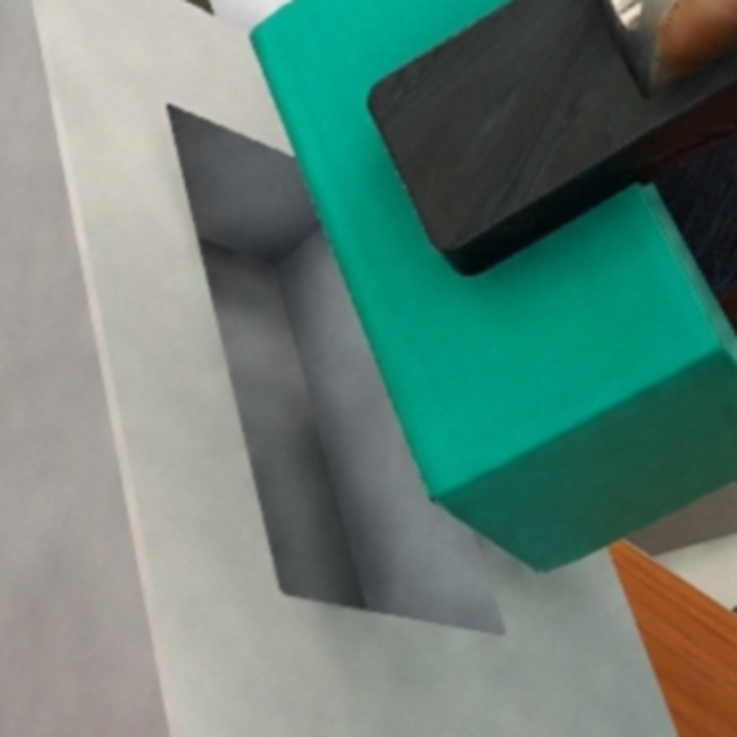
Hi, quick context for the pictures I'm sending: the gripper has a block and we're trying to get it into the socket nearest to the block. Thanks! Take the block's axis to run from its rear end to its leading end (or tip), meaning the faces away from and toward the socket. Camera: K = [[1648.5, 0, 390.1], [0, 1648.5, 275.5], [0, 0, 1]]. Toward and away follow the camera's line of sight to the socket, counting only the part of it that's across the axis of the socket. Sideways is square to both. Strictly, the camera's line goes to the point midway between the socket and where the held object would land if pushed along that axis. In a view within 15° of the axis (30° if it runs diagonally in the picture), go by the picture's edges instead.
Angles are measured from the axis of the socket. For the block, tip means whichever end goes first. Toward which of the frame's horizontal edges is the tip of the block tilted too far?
Toward the top edge
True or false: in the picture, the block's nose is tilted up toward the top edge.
True
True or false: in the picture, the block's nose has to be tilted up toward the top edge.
False
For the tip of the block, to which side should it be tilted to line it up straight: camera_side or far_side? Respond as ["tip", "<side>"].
["tip", "far_side"]
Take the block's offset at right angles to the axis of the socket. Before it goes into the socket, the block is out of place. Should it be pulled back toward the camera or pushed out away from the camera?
Pushed out
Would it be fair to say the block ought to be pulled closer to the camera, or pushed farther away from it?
pushed
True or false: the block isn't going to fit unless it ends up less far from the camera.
False
